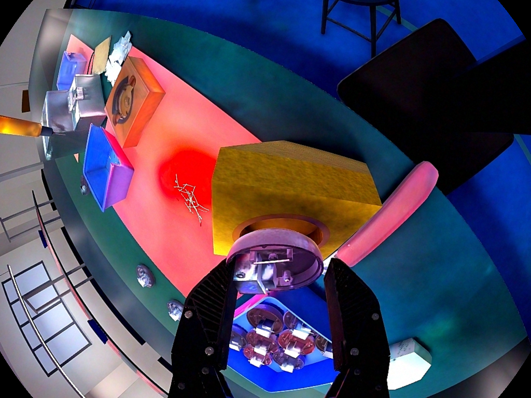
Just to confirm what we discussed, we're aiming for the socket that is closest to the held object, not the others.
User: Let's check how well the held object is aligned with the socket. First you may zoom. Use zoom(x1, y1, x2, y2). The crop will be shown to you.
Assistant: zoom(190, 150, 360, 320)
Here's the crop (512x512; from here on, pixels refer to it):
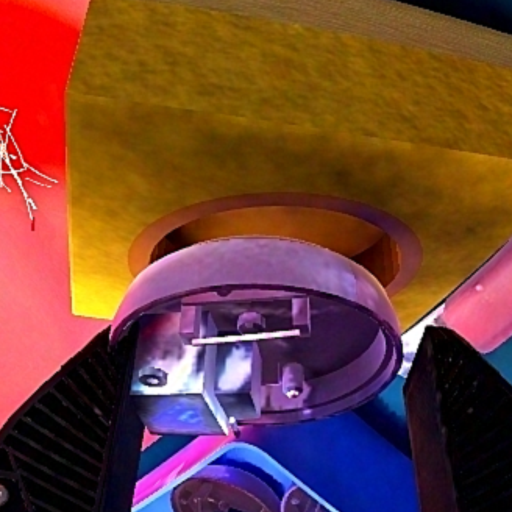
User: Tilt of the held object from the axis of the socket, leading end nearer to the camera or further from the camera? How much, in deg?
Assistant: 11° further
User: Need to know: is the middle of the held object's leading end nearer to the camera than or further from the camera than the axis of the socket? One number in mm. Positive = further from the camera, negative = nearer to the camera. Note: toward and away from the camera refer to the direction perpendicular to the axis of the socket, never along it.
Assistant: -10.8
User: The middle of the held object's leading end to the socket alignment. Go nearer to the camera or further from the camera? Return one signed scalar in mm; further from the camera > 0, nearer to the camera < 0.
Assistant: +10.8
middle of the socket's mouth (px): [275, 272]
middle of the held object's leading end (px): [256, 308]
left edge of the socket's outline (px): [150, 271]
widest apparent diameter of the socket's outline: 252 px
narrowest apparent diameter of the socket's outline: 112 px
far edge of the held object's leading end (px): [257, 366]
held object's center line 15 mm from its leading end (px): [255, 365]
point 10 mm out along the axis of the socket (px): [275, 308]
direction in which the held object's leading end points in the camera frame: [0.05, -0.67, 0.74]
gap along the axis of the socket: 14.7 mm
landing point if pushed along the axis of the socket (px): [257, 253]
